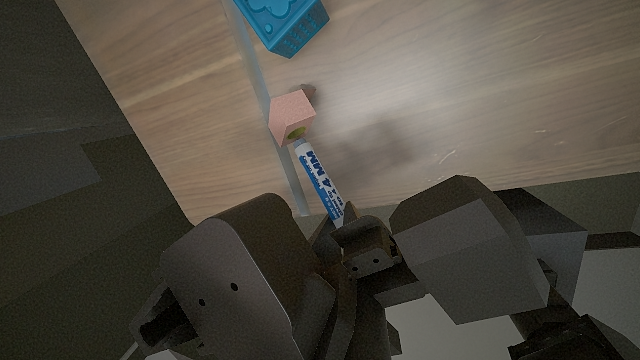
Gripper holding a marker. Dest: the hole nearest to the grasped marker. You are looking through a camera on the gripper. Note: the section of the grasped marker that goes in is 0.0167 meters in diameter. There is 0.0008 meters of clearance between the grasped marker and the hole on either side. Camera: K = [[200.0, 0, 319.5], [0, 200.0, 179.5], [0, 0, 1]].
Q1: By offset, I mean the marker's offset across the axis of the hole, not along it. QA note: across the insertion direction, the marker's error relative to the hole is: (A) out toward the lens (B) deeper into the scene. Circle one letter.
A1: B
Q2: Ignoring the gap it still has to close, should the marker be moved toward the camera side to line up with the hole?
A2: Yes
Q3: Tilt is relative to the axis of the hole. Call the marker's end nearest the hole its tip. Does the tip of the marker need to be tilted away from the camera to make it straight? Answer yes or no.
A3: no
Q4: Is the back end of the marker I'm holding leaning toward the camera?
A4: Yes.
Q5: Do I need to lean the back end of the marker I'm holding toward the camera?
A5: No.
